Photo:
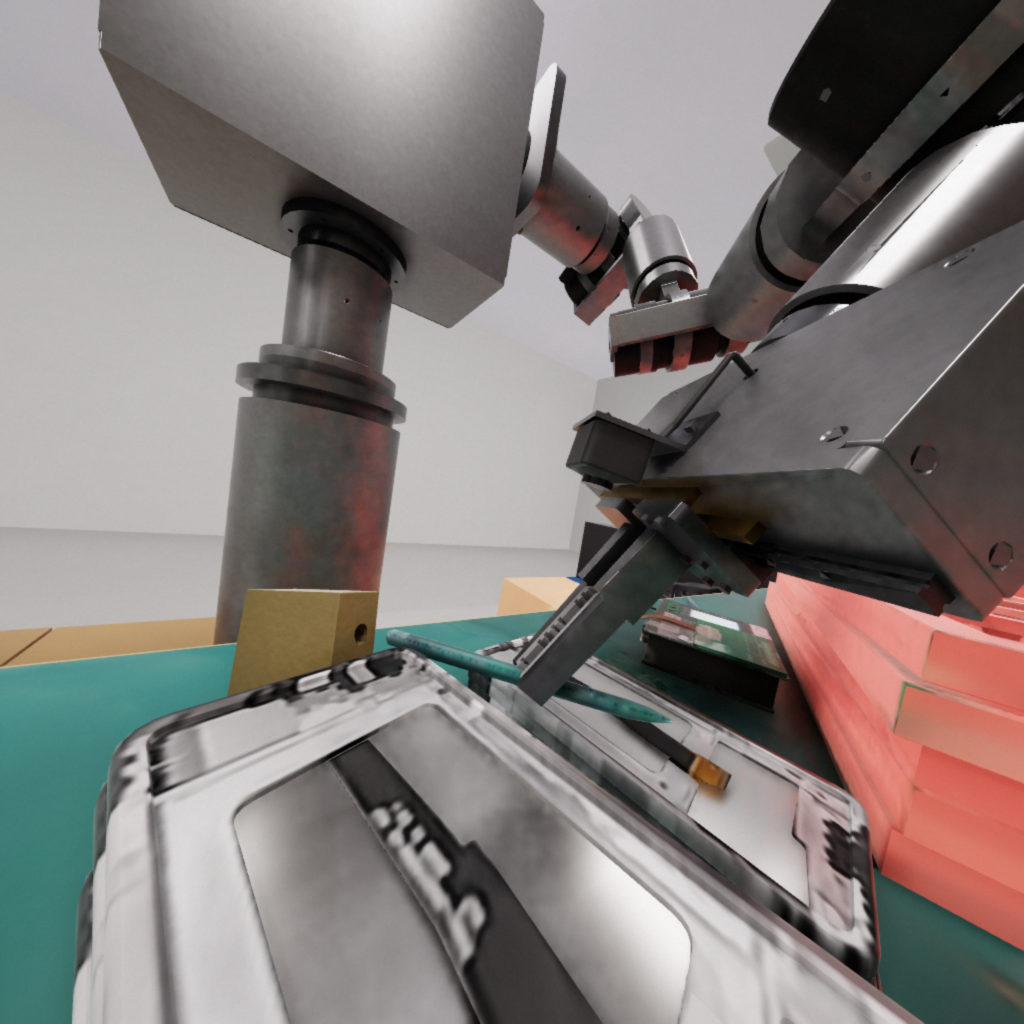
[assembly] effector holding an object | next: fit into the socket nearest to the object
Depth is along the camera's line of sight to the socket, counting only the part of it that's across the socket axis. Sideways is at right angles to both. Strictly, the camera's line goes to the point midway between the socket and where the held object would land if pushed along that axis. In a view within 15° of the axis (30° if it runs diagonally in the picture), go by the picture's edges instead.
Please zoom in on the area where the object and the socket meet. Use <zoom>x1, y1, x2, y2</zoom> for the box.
<zoom>330, 570, 460, 700</zoom>
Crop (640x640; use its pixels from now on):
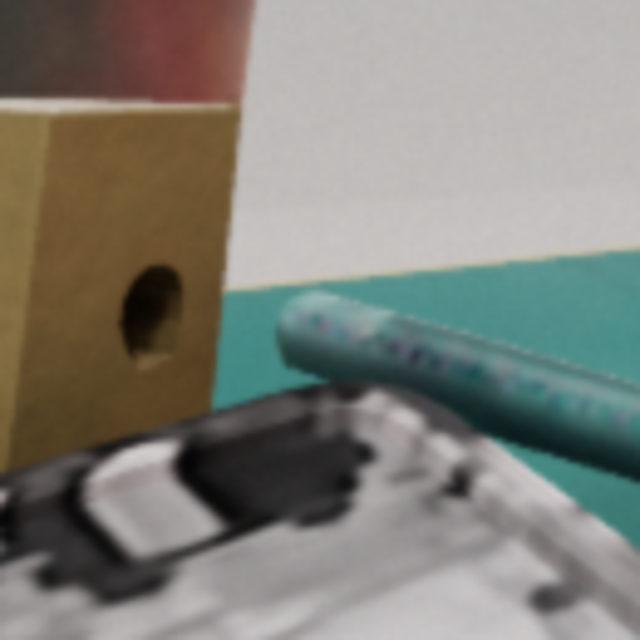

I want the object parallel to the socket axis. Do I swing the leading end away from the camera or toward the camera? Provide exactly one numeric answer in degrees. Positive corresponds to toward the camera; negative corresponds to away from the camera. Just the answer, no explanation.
-12

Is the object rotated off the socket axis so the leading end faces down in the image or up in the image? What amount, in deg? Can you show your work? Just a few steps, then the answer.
Leading end at (287, 325)
20 mm back along its center line: (495, 388)
If it were straight, that would be at (487, 340)
The difference has a component of 48.4 px down in the image
At about 12.71 px/mm, that's 48.4 / 12.71 = 3.8 mm
Its tail end leans asin(3.8 / 20) = 11° that way, so its leading end points up in the image
=> Up, 11 degrees

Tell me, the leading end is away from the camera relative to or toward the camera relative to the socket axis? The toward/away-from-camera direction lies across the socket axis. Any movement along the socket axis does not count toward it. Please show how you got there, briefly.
Leading end at (287, 325), socket at (154, 316)
Gap along the axis ≈ 10.2 mm
Pushed straight in, it lands at (190, 317)
Its miss has a component of 36.2 px away from the camera
Scale that way ≈ 7.59 px/mm
Offset = 36.2 / 7.59 = 4.8 mm
=> Away
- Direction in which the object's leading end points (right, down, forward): [-0.96, -0.21, 0.17]
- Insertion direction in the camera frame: [-0.96, 0.04, 0.28]
